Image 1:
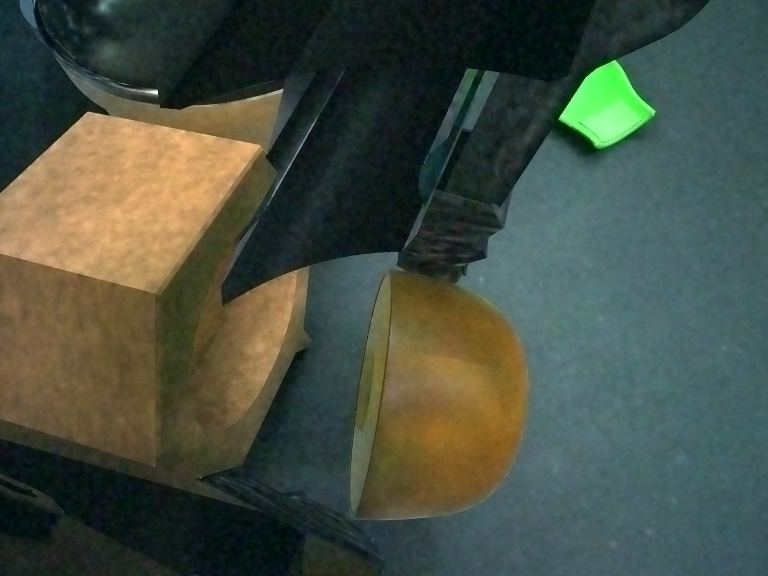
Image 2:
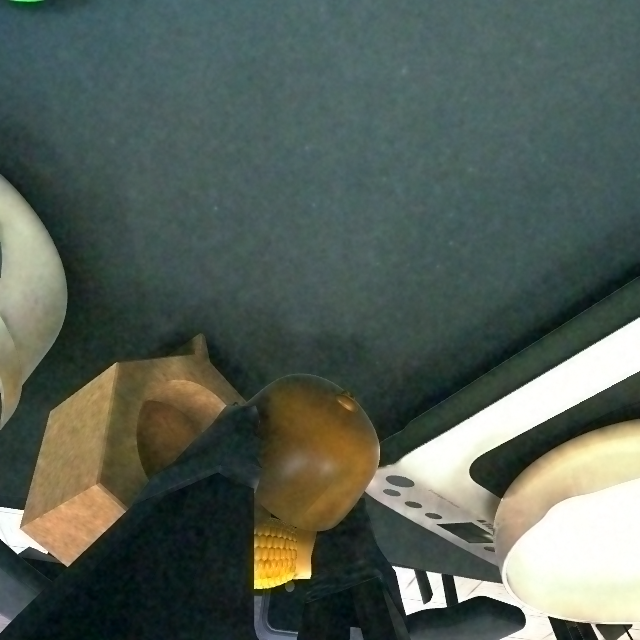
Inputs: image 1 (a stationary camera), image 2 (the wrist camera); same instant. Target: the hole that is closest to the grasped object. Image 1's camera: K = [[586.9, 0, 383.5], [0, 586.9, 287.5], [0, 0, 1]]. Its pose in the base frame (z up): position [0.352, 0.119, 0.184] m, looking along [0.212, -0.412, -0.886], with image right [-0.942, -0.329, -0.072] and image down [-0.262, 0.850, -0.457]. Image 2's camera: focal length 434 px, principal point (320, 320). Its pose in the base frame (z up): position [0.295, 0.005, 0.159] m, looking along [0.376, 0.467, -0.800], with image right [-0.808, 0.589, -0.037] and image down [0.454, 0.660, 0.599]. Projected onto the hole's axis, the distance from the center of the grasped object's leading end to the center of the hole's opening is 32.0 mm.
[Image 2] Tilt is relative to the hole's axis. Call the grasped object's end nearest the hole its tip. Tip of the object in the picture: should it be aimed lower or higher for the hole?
higher
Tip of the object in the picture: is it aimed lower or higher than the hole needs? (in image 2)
lower
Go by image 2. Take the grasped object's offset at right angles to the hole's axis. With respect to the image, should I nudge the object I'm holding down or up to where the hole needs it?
up
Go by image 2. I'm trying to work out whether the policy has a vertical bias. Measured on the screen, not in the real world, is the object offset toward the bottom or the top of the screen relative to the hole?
Bottom
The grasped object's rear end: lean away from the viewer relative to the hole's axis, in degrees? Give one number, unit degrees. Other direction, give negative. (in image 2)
3
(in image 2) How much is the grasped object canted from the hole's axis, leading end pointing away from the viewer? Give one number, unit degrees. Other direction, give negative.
-3
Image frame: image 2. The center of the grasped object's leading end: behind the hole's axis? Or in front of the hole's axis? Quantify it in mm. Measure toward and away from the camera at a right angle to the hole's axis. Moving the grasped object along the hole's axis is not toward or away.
in front, 4 mm
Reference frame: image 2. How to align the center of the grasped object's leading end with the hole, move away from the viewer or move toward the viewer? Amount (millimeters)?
away, 4 mm
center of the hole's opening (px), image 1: (251, 323)
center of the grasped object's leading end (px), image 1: (362, 387)
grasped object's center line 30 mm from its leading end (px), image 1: (516, 410)
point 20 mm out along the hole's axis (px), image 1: (334, 345)
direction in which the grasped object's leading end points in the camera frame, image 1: [-0.98, -0.16, -0.10]
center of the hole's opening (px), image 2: (200, 444)
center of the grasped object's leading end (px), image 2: (286, 466)
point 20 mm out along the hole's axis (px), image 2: (240, 422)
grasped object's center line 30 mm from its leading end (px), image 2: (350, 401)
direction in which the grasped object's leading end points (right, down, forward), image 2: [-0.64, 0.72, 0.27]
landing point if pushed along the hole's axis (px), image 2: (214, 499)
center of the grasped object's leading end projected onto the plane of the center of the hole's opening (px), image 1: (207, 345)
